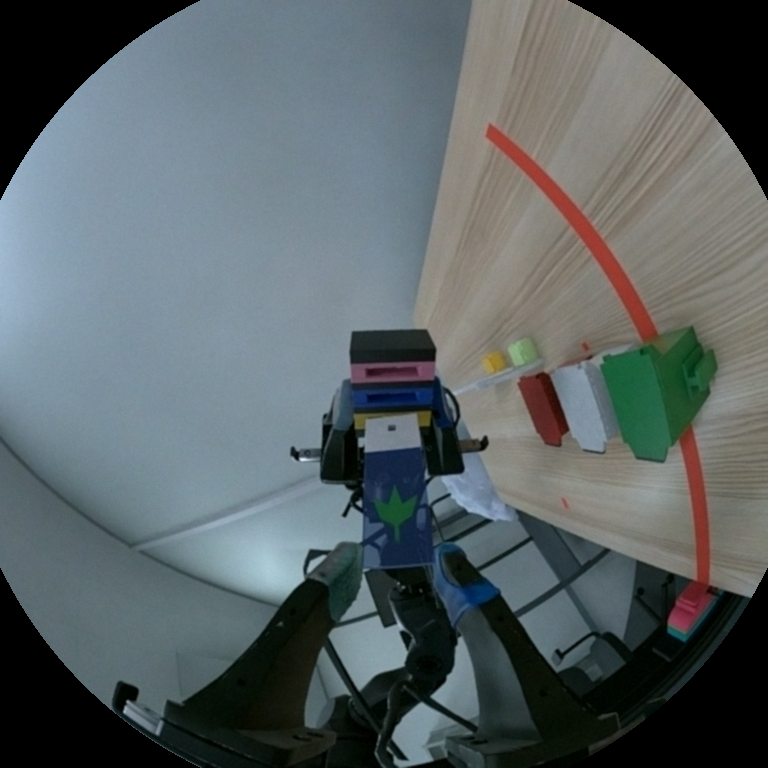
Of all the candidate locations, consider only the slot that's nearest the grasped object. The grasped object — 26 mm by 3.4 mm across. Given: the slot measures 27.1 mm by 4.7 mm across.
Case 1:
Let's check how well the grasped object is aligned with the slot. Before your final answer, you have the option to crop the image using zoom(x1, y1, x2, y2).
zoom(220, 370, 510, 660)
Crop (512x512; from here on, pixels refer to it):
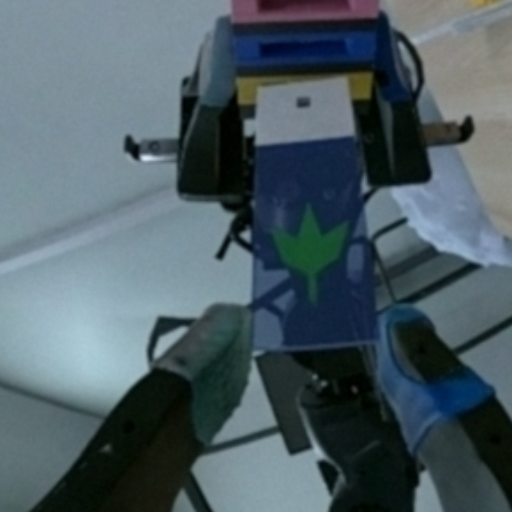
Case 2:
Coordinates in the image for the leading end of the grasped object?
[303, 85]
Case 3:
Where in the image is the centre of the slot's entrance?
[305, 48]
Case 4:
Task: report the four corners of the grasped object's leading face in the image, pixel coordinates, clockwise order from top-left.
[257, 86], [347, 76], [348, 84], [259, 94]
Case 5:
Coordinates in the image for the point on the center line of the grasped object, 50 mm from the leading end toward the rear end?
[310, 239]
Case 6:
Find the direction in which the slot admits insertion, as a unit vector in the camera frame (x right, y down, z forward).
[-0.05, -0.53, 0.85]
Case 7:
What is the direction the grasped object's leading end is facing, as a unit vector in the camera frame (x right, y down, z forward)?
[-0.02, -0.61, 0.79]
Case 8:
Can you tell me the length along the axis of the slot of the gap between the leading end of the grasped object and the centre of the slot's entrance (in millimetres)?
15 mm
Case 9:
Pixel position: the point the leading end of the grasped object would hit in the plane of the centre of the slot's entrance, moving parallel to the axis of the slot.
[299, 56]
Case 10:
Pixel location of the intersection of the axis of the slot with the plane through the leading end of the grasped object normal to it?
[309, 77]
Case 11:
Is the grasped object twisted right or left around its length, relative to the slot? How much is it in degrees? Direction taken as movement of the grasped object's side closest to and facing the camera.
left, 8 degrees
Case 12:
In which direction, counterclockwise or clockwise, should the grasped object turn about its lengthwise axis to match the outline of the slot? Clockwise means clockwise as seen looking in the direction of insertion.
clockwise
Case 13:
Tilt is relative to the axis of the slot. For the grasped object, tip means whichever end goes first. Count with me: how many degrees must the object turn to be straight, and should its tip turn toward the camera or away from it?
5 degrees, away from the camera.
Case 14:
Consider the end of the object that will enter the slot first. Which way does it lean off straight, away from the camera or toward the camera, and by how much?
Toward the camera, 5°
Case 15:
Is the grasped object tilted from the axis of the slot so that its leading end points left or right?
right
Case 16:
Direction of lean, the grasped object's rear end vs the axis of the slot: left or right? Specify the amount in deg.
left, 2 degrees
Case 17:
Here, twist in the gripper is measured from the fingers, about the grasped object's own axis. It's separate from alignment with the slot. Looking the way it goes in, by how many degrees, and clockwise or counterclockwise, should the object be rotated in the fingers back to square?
It should be rotated 6° clockwise back to square.
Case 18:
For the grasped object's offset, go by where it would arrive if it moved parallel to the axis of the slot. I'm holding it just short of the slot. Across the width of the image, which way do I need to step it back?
To the right.
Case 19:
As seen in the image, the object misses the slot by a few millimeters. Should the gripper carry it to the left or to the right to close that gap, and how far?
To the right, 2 mm
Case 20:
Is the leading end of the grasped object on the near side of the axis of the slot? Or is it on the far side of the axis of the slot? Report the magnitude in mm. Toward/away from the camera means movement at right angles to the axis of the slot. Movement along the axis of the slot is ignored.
far side, 3 mm
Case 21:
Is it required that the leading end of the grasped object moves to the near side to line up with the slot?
yes
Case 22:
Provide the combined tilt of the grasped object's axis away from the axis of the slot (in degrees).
6 degrees
